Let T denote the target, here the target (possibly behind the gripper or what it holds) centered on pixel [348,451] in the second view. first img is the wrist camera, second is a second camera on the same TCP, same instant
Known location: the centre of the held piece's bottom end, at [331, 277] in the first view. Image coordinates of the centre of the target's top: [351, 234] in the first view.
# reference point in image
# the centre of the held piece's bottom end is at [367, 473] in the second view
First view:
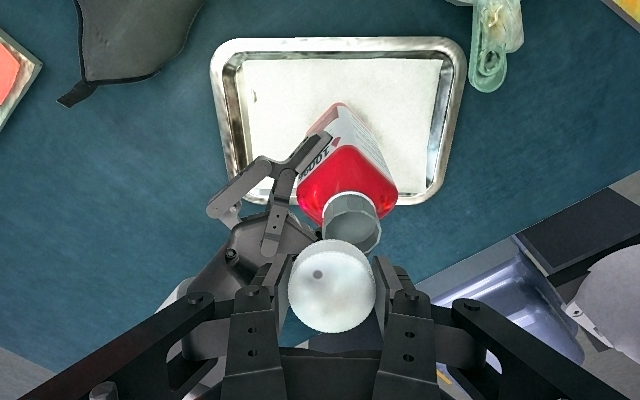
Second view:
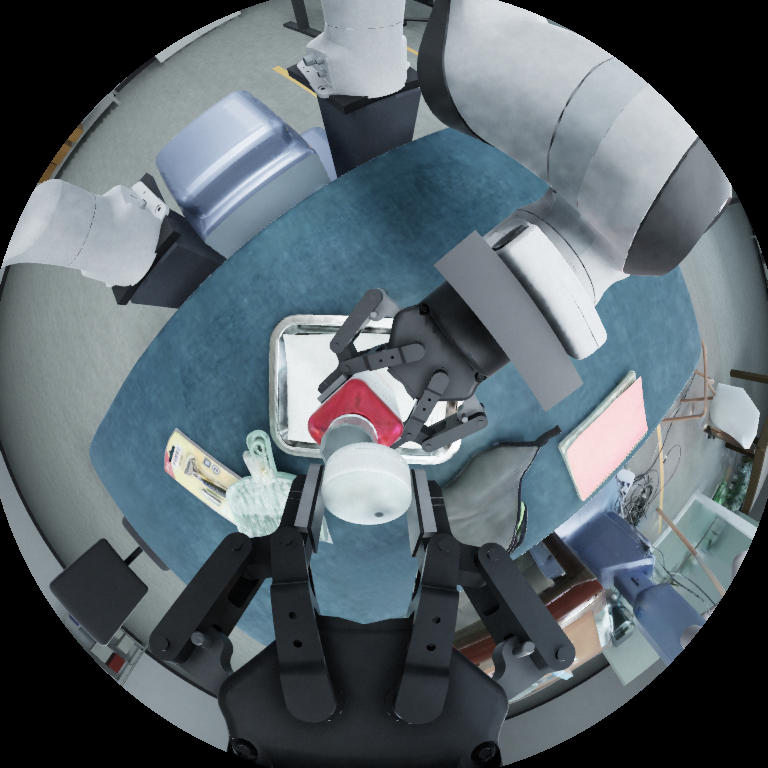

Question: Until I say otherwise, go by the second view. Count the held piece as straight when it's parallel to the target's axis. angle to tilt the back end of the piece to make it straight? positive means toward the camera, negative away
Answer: +20°

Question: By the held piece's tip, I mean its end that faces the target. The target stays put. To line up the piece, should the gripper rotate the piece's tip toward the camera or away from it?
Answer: Rotate the tip 20° away from the camera.

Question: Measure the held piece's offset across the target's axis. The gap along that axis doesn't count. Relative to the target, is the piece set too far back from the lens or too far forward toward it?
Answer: Too far forward toward the lens, 3.9 mm.

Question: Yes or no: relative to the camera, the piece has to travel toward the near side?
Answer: No
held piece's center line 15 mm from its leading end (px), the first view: [331, 291]
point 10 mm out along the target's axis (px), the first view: [352, 245]
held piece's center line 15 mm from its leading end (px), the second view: [366, 497]
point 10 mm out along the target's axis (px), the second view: [346, 457]
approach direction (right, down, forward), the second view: [-0.02, -0.15, 0.99]
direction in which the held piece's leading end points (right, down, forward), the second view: [-0.01, -0.47, 0.88]
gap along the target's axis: 32.4 mm
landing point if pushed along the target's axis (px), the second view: [369, 448]
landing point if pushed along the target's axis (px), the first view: [330, 237]
